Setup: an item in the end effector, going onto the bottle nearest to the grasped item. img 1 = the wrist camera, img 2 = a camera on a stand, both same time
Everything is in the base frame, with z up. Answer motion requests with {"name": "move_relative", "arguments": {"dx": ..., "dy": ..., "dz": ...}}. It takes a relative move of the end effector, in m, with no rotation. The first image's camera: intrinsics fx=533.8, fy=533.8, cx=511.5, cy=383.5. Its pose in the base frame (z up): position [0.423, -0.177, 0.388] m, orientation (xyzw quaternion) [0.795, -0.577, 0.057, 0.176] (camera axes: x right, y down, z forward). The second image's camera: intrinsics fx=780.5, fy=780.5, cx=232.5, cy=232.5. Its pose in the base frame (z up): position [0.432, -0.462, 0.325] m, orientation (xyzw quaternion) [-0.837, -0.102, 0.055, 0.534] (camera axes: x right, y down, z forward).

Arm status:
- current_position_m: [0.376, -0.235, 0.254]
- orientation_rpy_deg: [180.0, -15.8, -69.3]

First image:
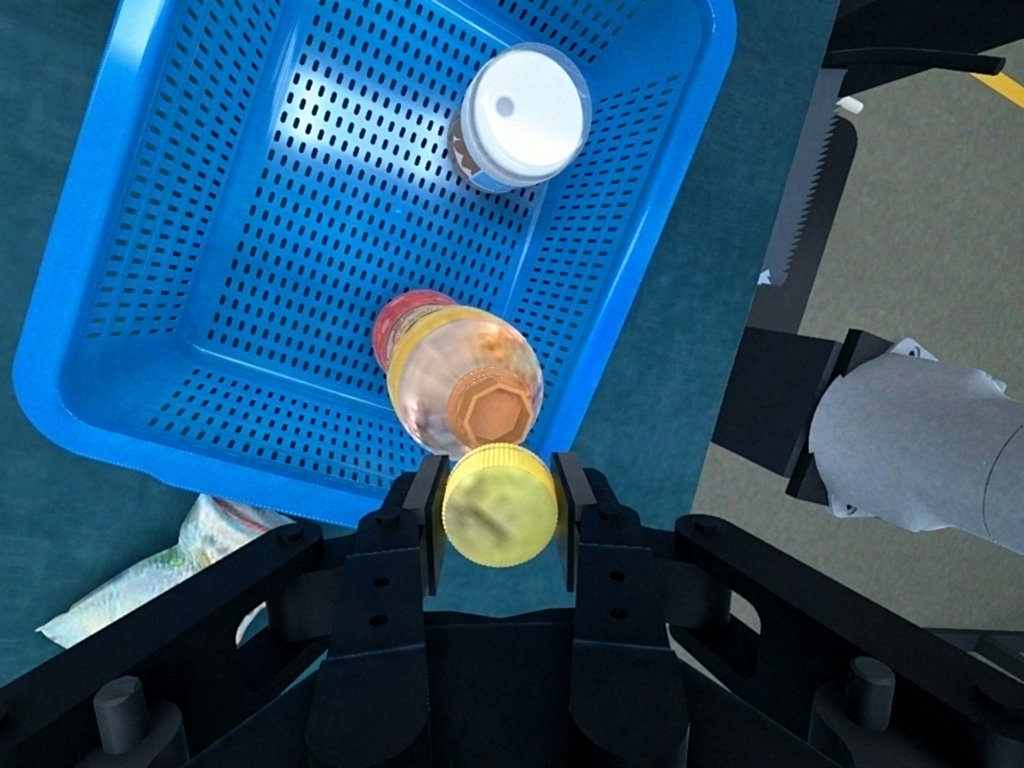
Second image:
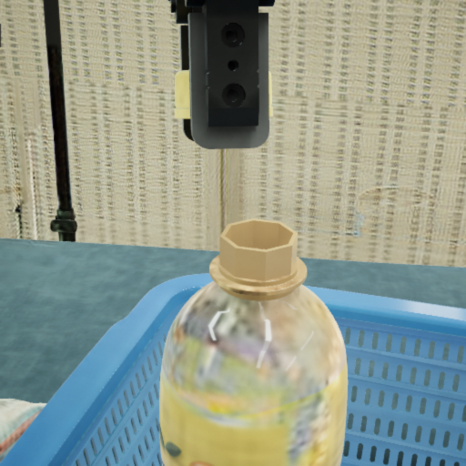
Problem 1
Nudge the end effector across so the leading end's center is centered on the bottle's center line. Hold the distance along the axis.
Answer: {"name": "move_relative", "arguments": {"dx": 0.013, "dy": -0.006, "dz": 0.000}}

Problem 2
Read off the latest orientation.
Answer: [180.0, -15.8, -69.3]

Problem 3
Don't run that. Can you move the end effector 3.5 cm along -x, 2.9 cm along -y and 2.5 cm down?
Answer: {"name": "move_relative", "arguments": {"dx": -0.035, "dy": -0.029, "dz": -0.025}}
